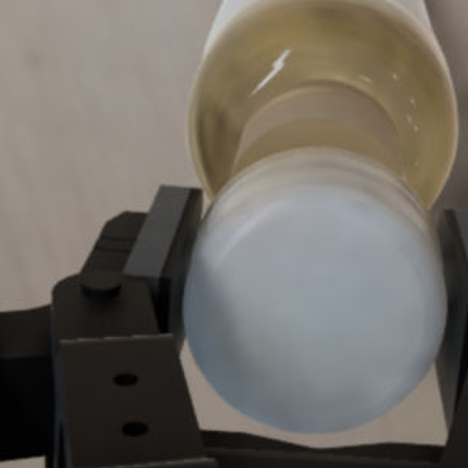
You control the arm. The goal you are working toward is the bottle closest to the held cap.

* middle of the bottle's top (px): x=317, y=203
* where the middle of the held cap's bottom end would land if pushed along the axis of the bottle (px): x=322, y=188
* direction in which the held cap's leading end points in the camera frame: [-0.05, -0.17, 0.98]

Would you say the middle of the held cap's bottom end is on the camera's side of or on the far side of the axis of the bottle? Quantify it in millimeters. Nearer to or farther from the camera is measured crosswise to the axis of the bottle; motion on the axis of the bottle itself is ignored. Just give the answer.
3.2 mm to the camera's side
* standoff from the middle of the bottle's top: 34.7 mm
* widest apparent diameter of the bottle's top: 181 px
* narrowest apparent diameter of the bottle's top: 167 px
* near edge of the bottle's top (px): x=323, y=116
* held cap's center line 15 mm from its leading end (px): x=316, y=302

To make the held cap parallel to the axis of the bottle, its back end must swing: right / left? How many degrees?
0°
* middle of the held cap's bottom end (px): x=317, y=267

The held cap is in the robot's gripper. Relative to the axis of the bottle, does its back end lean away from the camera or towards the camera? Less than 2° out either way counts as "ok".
towards
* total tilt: 5°
